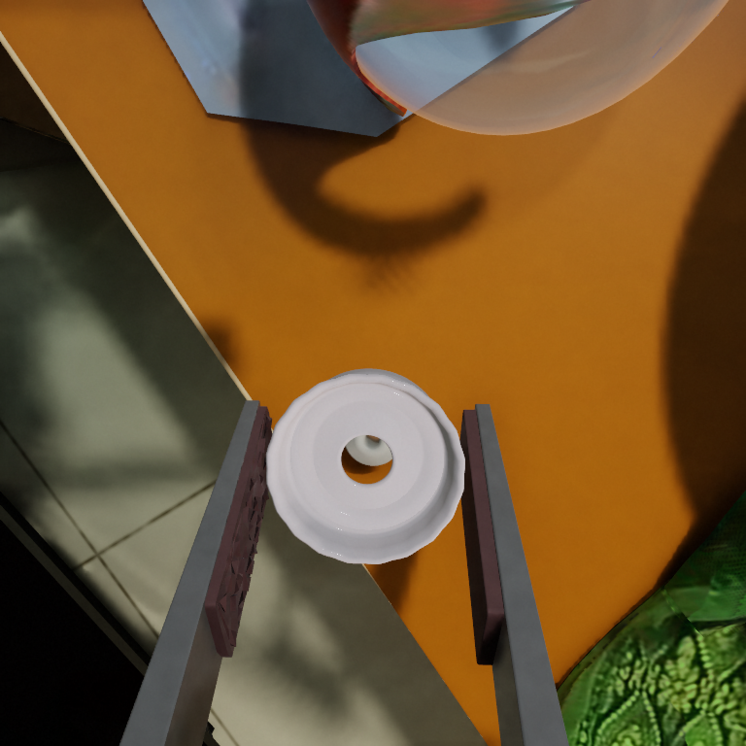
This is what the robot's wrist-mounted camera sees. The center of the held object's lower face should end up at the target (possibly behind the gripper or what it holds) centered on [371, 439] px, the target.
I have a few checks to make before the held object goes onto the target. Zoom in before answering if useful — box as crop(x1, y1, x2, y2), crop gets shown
crop(250, 280, 520, 550)
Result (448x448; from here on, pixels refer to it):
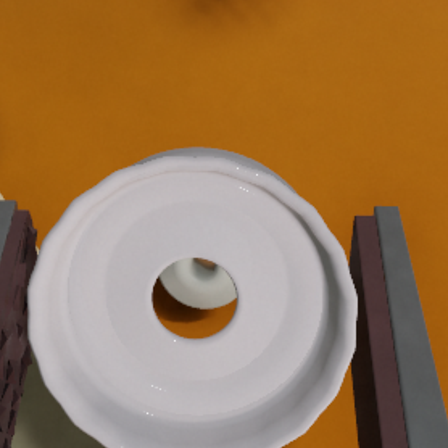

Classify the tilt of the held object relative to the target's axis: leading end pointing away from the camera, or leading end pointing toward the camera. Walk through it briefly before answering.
Leading end at (198, 271)
20 mm back along its center line: (191, 312)
If it were straight, that would be at (182, 313)
The difference has a component of 4.6 px toward the camera
At about 6.51 px/mm, that's 4.6 / 6.51 = 0.7 mm
Its back end leans asin(0.7 / 20) = 2° that way, so its leading end points away from the camera
Final answer: away

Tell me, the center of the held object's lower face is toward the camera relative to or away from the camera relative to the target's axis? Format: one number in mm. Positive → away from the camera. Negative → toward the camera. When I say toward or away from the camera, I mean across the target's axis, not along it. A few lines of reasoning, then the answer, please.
Leading end at (198, 271), target at (202, 264)
Gap along the axis ≈ 10.9 mm
Pushed straight on, it lands at (205, 252)
Its miss has a component of 12.4 px toward the camera
Scale that way ≈ 5.46 px/mm
Offset = 12.4 / 5.46 = 2.3 mm
Final answer: -2.3

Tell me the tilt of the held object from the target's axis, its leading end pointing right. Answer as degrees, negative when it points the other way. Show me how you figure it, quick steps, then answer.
Leading end at (198, 271)
20 mm back along its center line: (191, 312)
If it were straight, that would be at (182, 313)
The difference has a component of 8.5 px right
At about 6.91 px/mm, that's 8.5 / 6.91 = 1.2 mm
Its back end leans asin(1.2 / 20) = 3° that way, so its leading end points left
Final answer: -3

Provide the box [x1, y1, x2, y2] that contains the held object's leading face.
[73, 147, 325, 390]

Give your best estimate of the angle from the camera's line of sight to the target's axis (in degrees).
19

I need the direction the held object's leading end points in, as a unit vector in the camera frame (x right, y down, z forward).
[0.04, -0.18, 0.98]

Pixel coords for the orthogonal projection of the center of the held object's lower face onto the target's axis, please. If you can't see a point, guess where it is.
(195, 284)

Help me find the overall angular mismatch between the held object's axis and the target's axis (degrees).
4
